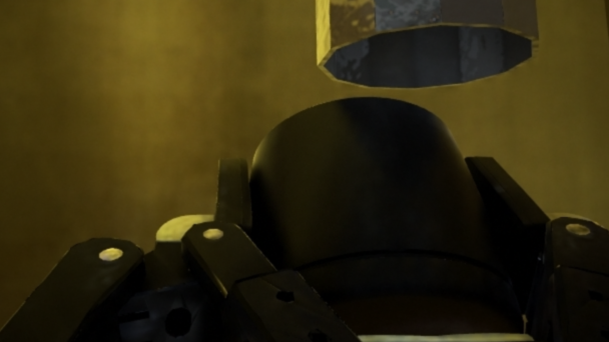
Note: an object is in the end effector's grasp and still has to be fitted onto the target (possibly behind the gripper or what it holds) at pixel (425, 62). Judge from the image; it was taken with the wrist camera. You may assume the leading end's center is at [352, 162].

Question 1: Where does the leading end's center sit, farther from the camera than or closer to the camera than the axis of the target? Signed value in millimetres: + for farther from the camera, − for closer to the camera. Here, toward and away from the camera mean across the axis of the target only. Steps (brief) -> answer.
Leading end at [352, 162], target at [425, 62]
Gap along the axis ≈ 20.9 mm
Pushed straight on, it lands at [349, 83]
Its miss has a component of 16.5 px farther from the camera
Scale that way ≈ 1.16 px/mm
Offset = 16.5 / 1.16 = 14.2 mm
Answer: 14.2
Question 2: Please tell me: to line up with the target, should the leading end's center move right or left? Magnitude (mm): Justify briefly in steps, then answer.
Leading end at [352, 162], target at [425, 62]
Gap along the axis ≈ 20.9 mm
Pushed straight on, it lands at [349, 83]
Its miss has a component of 76.1 px left
Scale that way ≈ 4.12 px/mm
Offset = 76.1 / 4.12 = 18.5 mm
Answer: 18.5 mm right
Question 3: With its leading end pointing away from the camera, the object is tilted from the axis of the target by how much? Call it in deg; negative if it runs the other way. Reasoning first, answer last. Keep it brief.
If it were straight, the object would be seen about 81° from end-on
It's seen about 54° from end-on
Its tail end leans 81 - 54 = 27° closer to the camera, so its leading end points farther from the camera
Answer: 27
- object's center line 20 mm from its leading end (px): [362, 230]
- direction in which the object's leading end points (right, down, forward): [-0.02, -0.79, 0.62]
